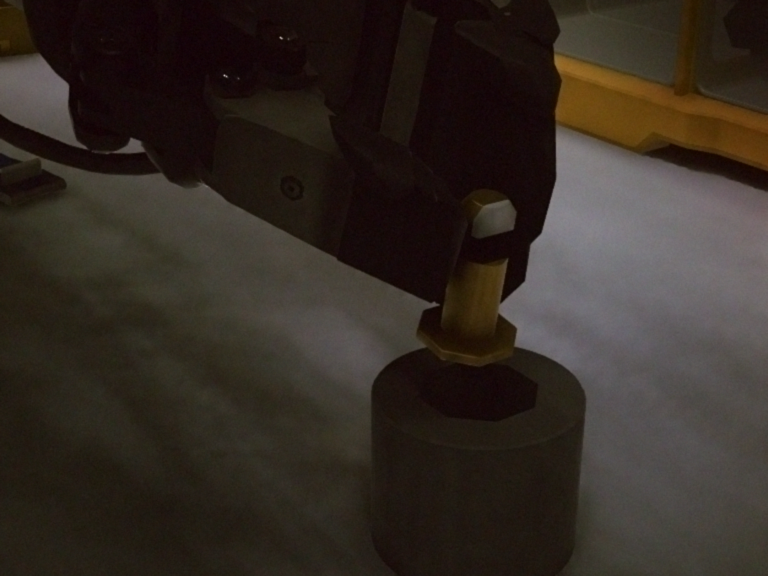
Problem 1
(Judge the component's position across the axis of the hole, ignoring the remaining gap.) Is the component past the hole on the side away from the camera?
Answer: No
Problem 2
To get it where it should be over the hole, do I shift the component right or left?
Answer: right
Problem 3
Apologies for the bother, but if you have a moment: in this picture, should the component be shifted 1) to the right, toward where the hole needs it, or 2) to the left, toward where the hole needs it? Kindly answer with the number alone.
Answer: 1
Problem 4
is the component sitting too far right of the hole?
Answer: no
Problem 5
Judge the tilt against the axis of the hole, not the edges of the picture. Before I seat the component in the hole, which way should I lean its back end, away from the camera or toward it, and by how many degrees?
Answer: Away from the camera, by 6 degrees.
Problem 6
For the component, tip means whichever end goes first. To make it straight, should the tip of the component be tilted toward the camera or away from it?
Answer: The tip should be tilted 6° toward the camera.
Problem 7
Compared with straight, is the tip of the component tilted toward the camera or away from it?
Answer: The tip is tilted 6° away from the camera.
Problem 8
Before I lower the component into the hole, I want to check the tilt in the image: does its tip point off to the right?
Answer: No
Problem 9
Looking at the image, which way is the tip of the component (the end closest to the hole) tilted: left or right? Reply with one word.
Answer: left
